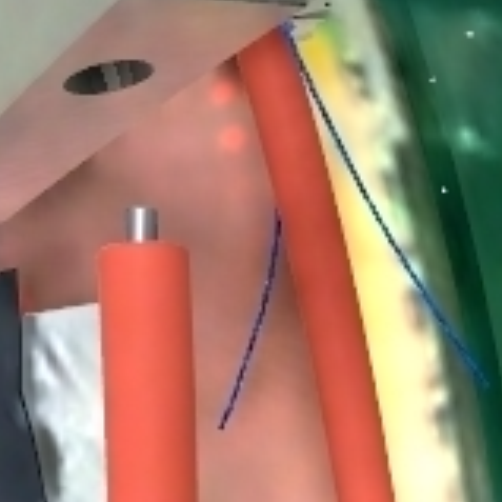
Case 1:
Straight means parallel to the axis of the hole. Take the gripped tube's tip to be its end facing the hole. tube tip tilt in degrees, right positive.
10

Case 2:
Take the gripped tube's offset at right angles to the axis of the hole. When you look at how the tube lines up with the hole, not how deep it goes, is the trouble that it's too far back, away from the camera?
No

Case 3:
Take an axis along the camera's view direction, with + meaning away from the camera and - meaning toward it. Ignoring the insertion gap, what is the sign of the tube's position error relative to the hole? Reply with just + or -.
-
